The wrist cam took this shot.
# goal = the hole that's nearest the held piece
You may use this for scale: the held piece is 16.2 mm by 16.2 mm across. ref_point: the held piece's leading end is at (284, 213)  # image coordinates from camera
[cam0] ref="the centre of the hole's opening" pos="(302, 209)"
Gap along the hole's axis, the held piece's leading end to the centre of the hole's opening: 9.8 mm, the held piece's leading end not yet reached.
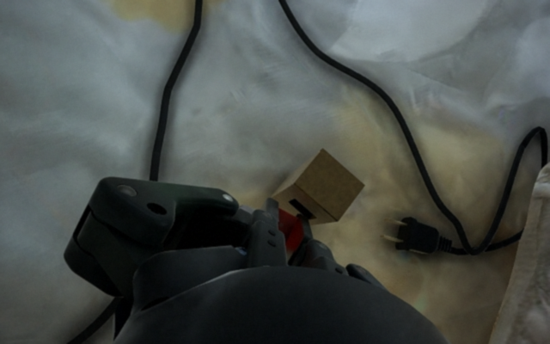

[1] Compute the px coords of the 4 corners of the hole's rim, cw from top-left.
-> (287, 201), (294, 198), (317, 218), (308, 219)
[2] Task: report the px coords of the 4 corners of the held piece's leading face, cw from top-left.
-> (269, 208), (275, 204), (300, 218), (293, 221)
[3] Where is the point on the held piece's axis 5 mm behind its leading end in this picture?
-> (280, 221)
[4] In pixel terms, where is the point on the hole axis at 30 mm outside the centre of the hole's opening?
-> (269, 249)
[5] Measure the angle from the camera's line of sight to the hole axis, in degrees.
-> 76°
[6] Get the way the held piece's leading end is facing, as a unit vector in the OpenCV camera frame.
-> [0.45, -0.84, 0.30]
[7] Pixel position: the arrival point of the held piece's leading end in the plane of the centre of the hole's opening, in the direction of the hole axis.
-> (294, 200)
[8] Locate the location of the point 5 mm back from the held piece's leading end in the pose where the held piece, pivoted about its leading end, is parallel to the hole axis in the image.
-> (278, 220)
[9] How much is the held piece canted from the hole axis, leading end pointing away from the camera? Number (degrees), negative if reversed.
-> 0
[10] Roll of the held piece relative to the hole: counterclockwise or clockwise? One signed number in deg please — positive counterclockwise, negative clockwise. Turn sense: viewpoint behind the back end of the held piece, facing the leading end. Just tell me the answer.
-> 1
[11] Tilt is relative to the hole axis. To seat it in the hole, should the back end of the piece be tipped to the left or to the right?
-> left
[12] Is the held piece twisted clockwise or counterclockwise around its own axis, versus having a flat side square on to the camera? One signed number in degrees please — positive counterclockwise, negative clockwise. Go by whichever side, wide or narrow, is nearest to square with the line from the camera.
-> -9
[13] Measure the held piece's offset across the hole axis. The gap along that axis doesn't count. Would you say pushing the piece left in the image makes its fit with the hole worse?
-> Yes
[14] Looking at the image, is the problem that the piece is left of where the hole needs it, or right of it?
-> It's left of it.
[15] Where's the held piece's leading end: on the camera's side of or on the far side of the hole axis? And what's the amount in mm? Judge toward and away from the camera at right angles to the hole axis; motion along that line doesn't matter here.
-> Unclear from this view: somewhere between 11.0 mm to the camera's side and 0.0 mm. I'd look again from closer, or from another side.
